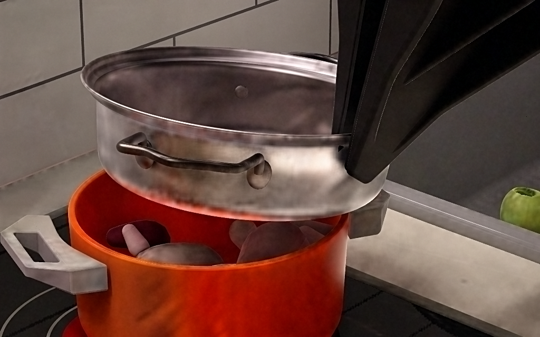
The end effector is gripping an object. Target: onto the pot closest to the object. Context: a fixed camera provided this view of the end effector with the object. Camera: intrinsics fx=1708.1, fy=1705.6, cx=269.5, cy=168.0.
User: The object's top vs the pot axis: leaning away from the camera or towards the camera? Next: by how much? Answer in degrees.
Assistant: away, 7 degrees
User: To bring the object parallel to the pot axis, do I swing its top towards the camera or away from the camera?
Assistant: towards
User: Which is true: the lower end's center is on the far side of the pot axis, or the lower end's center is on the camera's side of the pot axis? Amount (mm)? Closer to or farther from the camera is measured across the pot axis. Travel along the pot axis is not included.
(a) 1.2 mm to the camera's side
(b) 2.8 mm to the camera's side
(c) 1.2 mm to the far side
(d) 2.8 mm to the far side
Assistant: a
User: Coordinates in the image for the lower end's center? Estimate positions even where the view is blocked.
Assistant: [239, 180]
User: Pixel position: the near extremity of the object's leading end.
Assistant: [242, 224]
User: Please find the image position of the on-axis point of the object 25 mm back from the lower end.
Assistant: [248, 98]
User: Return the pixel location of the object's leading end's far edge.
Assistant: [235, 142]
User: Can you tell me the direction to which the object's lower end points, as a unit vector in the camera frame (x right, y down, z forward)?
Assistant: [-0.11, 0.95, 0.29]
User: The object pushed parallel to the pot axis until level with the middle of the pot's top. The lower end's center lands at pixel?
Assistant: [239, 204]
